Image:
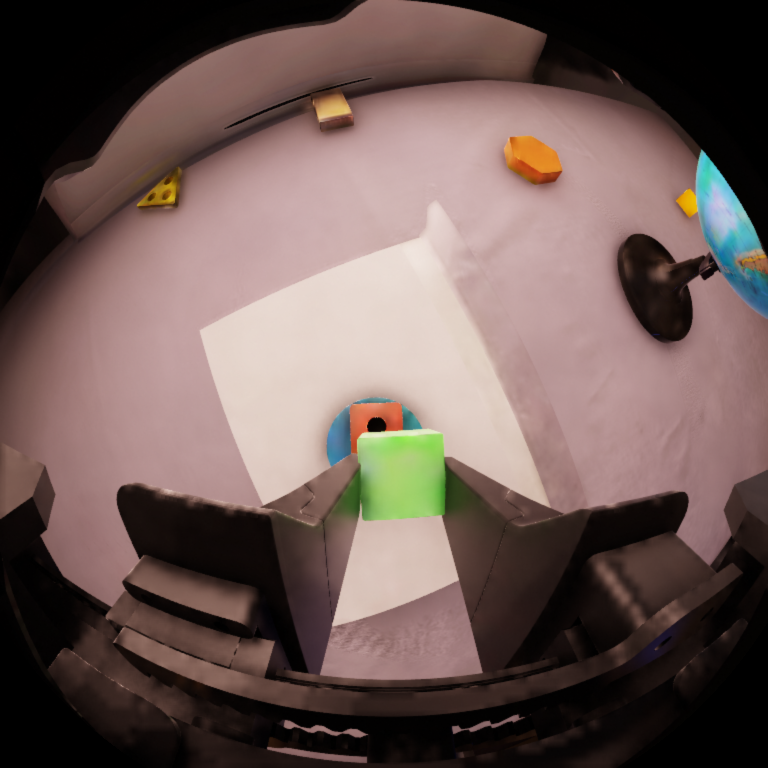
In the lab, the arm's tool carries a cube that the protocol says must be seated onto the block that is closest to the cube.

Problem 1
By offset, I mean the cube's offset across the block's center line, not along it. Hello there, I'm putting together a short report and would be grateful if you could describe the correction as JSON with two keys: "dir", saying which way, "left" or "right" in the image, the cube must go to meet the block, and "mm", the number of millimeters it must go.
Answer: {"dir": "left", "mm": 8.1}
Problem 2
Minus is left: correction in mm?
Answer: -8.1 mm
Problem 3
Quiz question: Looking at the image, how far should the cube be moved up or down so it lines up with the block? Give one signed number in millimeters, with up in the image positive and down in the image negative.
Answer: +4.4 mm
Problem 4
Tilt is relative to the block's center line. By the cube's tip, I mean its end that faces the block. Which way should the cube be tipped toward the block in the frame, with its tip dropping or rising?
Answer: dropping
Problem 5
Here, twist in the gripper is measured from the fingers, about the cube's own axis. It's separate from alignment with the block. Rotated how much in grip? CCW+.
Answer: +6°
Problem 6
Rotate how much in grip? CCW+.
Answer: -6°
